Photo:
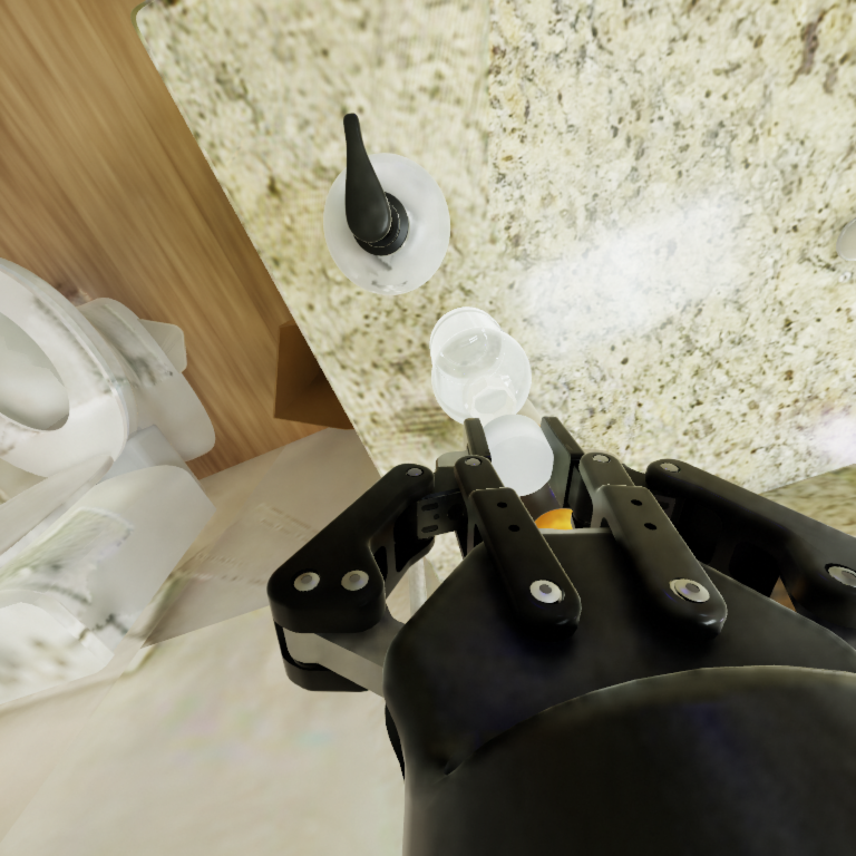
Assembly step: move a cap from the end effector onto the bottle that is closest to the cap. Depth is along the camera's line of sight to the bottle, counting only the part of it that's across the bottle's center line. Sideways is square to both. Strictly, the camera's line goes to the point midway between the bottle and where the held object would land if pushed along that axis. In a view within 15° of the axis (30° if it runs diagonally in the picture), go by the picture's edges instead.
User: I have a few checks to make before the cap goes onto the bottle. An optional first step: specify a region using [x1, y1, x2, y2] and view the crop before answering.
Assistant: [430, 360, 590, 520]
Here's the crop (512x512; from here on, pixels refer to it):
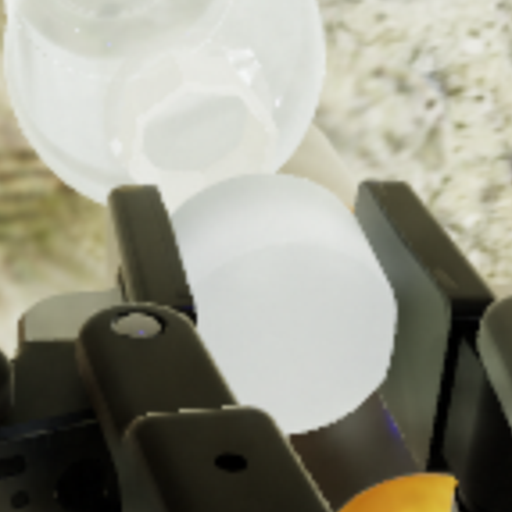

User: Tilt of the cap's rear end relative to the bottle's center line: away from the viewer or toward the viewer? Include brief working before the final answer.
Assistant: Leading end at (254, 269)
10 mm back along its center line: (269, 308)
If it were straight, that would be at (270, 304)
The difference has a component of 3.4 px away from the viewer
At about 6.88 px/mm, that's 3.4 / 6.88 = 0.5 mm
Its rear end leans asin(0.5 / 10) = 3° that way, so its leading end points toward the viewer
Final answer: away

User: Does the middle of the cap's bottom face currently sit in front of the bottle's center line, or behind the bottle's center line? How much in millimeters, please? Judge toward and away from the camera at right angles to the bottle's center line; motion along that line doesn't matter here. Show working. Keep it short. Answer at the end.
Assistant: Leading end at (254, 269), bottle at (203, 152)
Gap along the axis ≈ 32.7 mm
Pushed straight on, it lands at (213, 176)
Its miss has a component of 26.1 px away from the viewer
Scale that way ≈ 5.84 px/mm
Offset = 26.1 / 5.84 = 4.5 mm
Final answer: 4.5 mm behind

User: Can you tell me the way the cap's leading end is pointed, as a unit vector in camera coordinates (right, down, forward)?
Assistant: [0.00, -0.46, 0.89]
